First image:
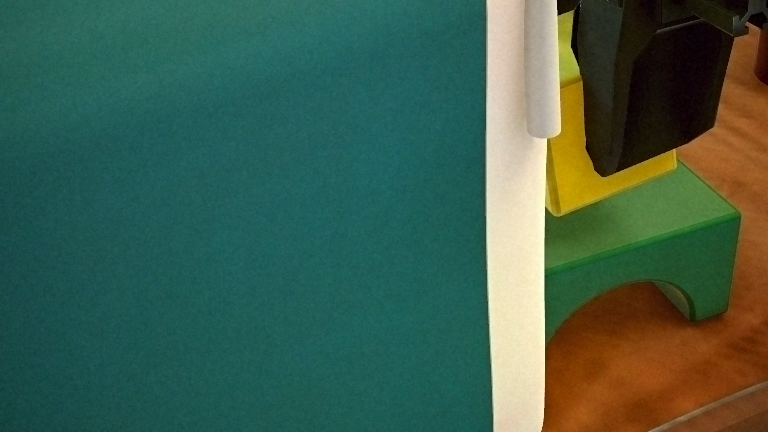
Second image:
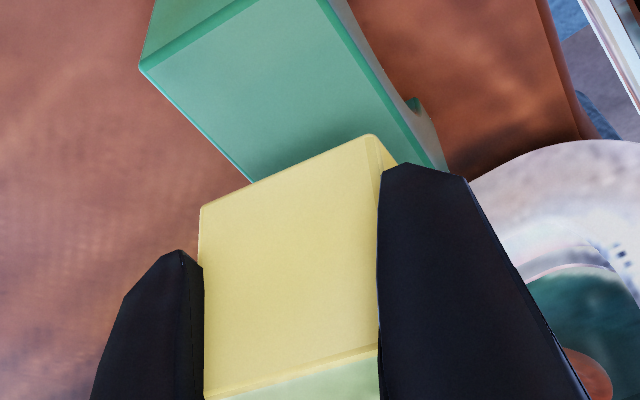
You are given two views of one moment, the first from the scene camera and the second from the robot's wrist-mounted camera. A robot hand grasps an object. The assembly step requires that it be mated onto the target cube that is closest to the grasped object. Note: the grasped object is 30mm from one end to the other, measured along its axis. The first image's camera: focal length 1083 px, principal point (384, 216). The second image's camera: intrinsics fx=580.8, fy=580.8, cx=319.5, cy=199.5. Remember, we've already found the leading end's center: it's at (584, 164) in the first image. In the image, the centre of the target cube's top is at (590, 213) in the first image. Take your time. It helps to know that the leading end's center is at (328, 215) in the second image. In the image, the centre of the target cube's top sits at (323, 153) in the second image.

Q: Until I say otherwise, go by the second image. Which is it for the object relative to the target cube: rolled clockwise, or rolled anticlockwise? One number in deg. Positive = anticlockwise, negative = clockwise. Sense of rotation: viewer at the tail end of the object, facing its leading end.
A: -1

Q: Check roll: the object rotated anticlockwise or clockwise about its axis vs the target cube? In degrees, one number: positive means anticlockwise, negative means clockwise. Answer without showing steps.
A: -1

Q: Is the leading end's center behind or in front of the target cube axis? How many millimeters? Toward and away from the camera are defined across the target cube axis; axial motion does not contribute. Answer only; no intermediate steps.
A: behind, 2 mm

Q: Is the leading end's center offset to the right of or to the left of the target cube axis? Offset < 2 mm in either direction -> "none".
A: none

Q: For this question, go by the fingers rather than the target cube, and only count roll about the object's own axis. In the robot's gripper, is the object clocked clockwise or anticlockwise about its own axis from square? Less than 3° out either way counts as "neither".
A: neither

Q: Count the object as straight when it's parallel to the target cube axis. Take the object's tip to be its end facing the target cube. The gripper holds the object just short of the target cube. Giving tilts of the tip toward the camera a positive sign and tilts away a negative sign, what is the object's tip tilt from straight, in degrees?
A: +8°

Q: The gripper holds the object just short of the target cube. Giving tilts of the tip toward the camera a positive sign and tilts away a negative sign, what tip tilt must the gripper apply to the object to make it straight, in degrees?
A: -8°

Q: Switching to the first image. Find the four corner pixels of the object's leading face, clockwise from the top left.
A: (496, 158), (608, 114), (679, 170), (555, 220)

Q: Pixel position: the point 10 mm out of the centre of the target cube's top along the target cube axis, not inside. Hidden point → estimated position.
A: (591, 176)

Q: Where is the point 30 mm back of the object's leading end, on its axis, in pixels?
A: (567, 41)

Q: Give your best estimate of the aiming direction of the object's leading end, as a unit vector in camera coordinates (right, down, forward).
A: [0.21, 0.81, 0.55]

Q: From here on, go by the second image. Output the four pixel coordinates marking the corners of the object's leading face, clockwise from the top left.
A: (196, 204), (372, 127), (446, 225), (297, 277)

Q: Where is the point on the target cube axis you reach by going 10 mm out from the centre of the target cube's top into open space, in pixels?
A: (327, 194)

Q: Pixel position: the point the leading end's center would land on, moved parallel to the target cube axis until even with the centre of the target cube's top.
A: (322, 161)

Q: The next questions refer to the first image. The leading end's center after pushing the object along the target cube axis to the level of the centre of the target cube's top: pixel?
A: (582, 212)
